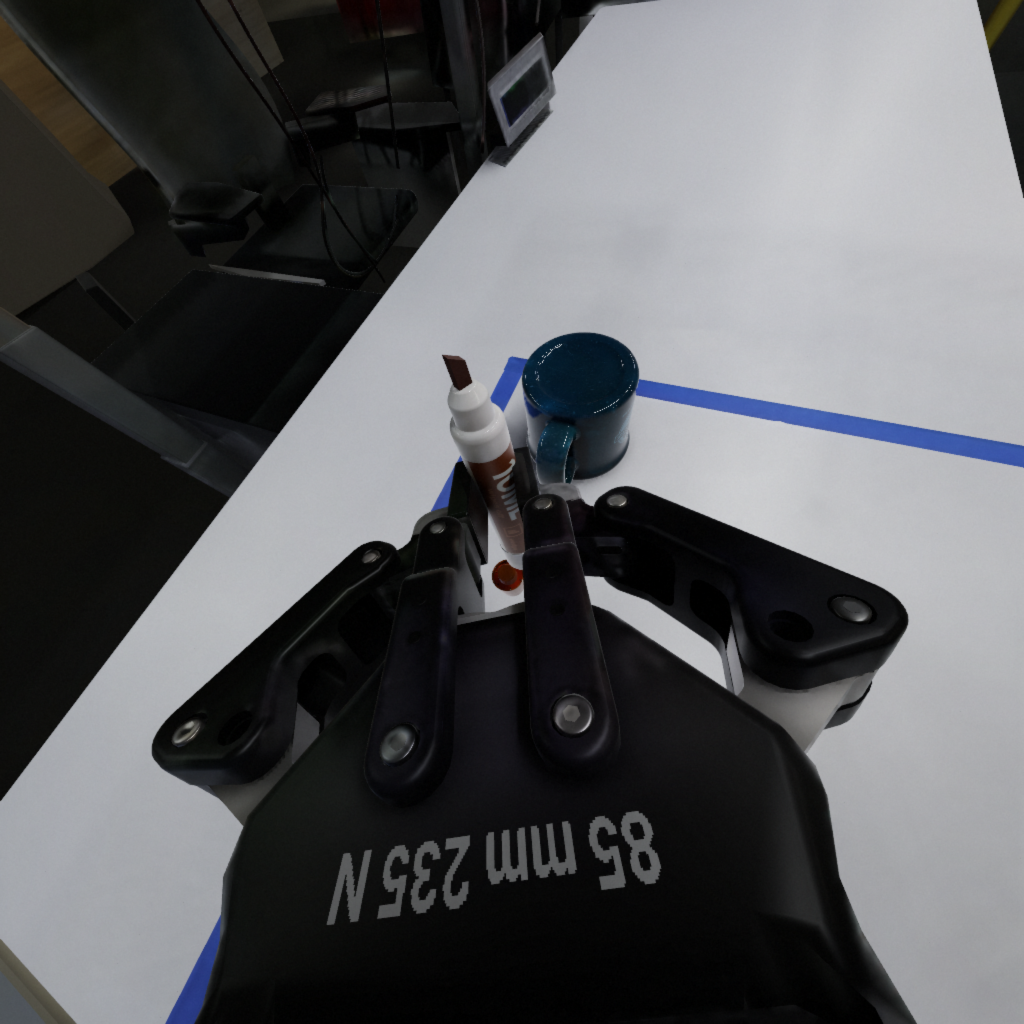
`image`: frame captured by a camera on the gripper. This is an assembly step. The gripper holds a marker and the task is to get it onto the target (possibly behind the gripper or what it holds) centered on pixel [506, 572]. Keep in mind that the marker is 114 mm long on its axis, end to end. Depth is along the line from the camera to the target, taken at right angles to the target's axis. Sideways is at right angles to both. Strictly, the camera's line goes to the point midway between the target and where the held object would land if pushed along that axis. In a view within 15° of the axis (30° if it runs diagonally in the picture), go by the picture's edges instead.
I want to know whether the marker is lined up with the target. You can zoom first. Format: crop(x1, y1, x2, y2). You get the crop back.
crop(470, 490, 570, 590)
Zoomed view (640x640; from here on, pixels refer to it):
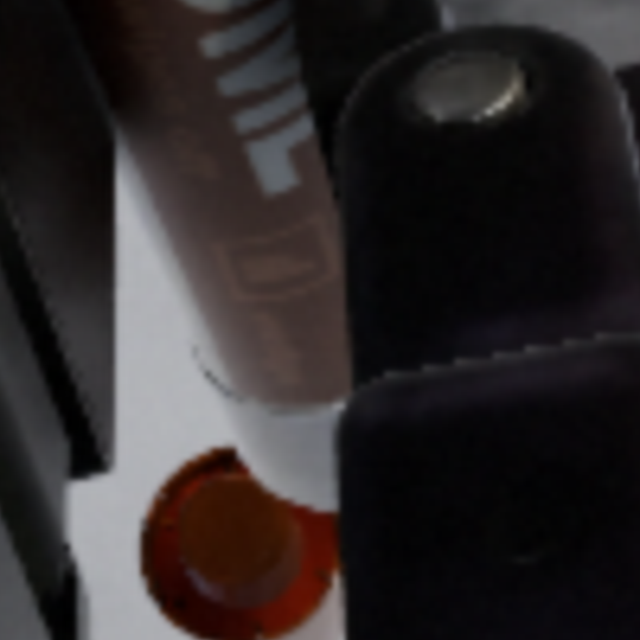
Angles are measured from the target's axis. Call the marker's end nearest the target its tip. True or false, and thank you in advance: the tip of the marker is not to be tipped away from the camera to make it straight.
False
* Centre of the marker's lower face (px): (343, 407)
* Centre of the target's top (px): (231, 525)
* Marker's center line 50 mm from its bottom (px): (213, 44)
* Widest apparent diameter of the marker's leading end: 228 px
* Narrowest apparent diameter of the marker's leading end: 201 px
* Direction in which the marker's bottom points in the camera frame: [0.19, 0.54, 0.82]
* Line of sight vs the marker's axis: 28°
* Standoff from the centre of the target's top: 24.0 mm
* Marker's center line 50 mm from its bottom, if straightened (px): (246, 128)
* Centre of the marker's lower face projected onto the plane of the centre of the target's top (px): (375, 499)
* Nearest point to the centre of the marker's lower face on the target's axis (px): (183, 436)
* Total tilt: 8°
